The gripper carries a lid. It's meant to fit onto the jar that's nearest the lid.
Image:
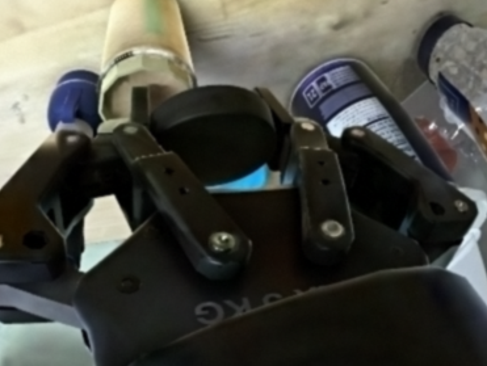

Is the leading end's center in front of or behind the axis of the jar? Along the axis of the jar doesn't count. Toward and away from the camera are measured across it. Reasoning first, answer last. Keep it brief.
Leading end at [208, 128], jar at [147, 108]
Gap along the axis ≈ 20.8 mm
Pushed straight on, it lands at [202, 96]
Its miss has a component of 6.4 px toward the viewer
Scale that way ≈ 1.78 px/mm
Offset = 6.4 / 1.78 = 3.6 mm
=> in front
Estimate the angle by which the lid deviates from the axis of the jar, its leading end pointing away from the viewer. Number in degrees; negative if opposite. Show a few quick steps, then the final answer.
Leading end at [208, 128]
10 mm back along its center line: [211, 148]
If it were straight, that would be at [212, 145]
The difference has a component of 3.1 px away from the viewer
At about 1.85 px/mm, that's 3.1 / 1.85 = 1.7 mm
Its rear end leans asin(1.7 / 10) = 10° that way, so its leading end points toward the viewer
=> -10
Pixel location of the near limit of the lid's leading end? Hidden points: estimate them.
[208, 83]
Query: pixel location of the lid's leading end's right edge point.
[270, 121]
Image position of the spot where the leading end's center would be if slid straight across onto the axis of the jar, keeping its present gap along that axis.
[147, 140]
